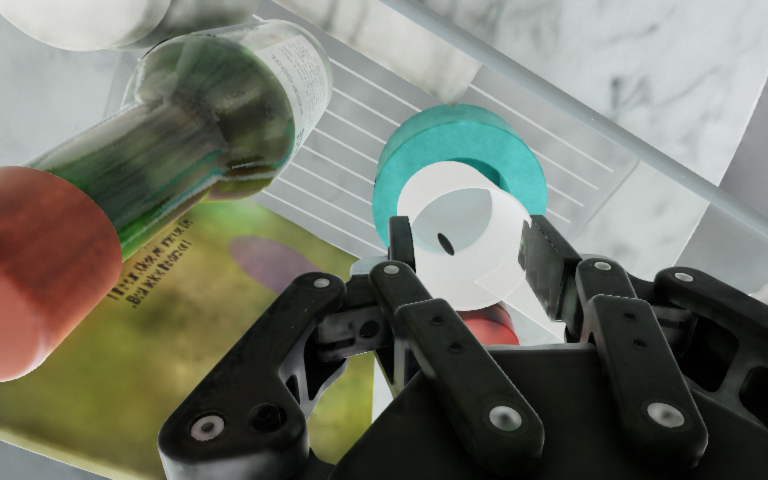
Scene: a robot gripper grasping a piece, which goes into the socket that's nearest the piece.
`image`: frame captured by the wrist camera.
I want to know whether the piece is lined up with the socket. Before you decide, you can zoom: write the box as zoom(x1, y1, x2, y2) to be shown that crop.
zoom(310, 80, 570, 340)
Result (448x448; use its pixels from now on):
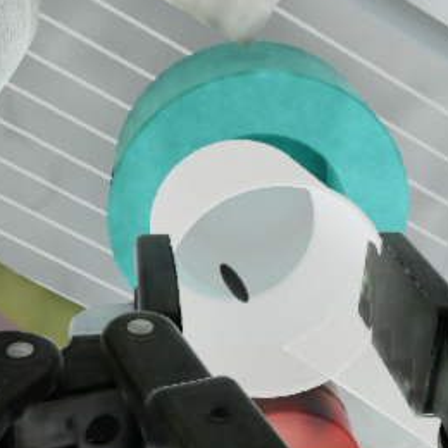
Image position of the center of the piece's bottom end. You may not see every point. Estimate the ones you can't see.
(233, 223)
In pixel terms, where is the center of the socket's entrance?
(256, 220)
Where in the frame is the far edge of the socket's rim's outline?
(272, 296)
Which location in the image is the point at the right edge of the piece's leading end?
(317, 201)
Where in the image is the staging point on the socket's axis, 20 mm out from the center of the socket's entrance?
(264, 254)
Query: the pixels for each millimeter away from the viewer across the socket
3.4
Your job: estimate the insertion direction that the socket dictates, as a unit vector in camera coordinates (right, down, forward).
[0.04, -0.47, 0.88]
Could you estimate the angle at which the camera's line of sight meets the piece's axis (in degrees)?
19
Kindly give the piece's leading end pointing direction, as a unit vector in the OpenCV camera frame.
[-0.03, -0.35, 0.94]
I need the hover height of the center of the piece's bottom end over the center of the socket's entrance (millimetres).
3.3
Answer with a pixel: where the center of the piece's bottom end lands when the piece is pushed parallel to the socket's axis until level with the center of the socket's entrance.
(232, 218)
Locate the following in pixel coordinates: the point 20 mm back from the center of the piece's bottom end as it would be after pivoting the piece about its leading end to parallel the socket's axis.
(240, 258)
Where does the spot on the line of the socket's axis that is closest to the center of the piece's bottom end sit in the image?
(257, 225)
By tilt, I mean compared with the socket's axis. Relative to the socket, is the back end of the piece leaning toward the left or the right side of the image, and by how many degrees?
Toward the right side, 6 degrees
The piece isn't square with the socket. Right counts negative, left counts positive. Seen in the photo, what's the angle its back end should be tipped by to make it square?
6°
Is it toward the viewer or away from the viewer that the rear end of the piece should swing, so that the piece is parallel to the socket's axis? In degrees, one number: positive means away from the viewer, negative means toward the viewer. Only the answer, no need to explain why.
6
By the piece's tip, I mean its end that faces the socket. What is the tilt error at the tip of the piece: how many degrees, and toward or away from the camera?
6° away from the camera
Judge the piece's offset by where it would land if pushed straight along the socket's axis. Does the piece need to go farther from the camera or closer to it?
Farther from the camera, by 2.0 mm.
